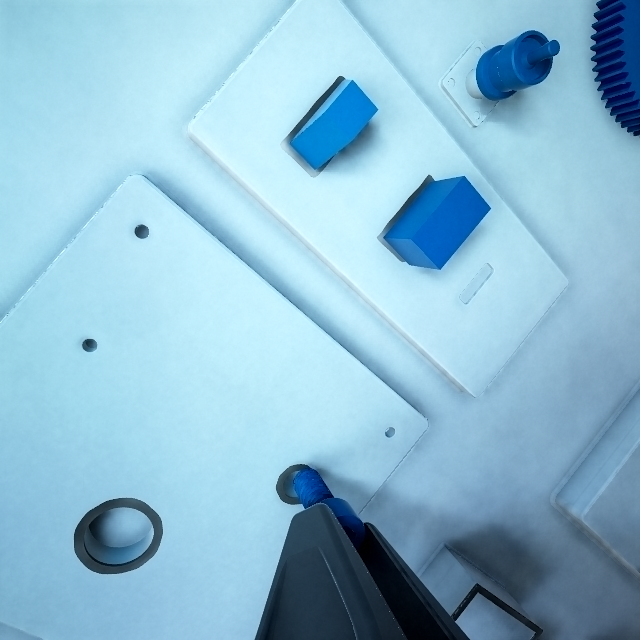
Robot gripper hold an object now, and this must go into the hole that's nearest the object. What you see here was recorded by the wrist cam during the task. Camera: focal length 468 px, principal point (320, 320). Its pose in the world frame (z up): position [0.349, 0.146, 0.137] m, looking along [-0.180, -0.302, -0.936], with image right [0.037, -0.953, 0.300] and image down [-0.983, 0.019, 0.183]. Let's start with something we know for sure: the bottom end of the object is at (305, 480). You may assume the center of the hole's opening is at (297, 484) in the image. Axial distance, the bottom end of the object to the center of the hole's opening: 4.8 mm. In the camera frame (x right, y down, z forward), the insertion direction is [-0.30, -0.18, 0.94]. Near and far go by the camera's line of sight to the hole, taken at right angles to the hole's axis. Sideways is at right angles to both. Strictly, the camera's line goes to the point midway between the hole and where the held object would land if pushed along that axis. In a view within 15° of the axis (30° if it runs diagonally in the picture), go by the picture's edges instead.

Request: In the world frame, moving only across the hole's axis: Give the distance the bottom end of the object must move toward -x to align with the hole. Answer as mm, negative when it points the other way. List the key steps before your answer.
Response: Move to the right ≈ -2.7 mm, along [0.44, -0.90, 0.00]
Move away from the viewer ≈ 3.0 mm, along [-0.90, -0.44, 0.00]
x: -2.7 × 0.44 + 3.0 × -0.9 = -3.9 mm
=> +3.9

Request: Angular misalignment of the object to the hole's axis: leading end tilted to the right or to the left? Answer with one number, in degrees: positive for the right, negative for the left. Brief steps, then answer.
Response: Leading end at (305, 480)
10 mm back along its center line: (316, 498)
If it were straight, that would be at (316, 499)
The difference has a component of 0.8 px to the right
At about 3.89 px/mm, that's 0.8 / 3.89 = 0.2 mm
Its rear end leans asin(0.2 / 10) = 1° that way, so its leading end points to the left
=> -1

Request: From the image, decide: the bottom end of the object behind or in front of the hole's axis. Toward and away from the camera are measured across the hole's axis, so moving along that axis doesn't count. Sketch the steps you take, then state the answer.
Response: Leading end at (305, 480), hole at (297, 484)
Gap along the axis ≈ 4.8 mm
Pushed straight in, it lands at (301, 471)
Its miss has a component of 9.1 px toward the viewer
Scale that way ≈ 2.98 px/mm
Offset = 9.1 / 2.98 = 3.1 mm
=> in front

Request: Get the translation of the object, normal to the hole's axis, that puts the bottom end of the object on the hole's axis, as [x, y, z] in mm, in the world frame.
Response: [-3.9, 1.1, 0.0]

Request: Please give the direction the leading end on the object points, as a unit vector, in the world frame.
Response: [-0.01, 0.02, -1.00]

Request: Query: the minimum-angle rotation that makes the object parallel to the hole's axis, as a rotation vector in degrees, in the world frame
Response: [-1, -1, 0]
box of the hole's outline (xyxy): [282, 470, 311, 498]
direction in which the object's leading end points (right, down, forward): [-0.32, -0.17, 0.93]
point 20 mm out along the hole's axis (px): (317, 525)
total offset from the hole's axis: 4.1 mm
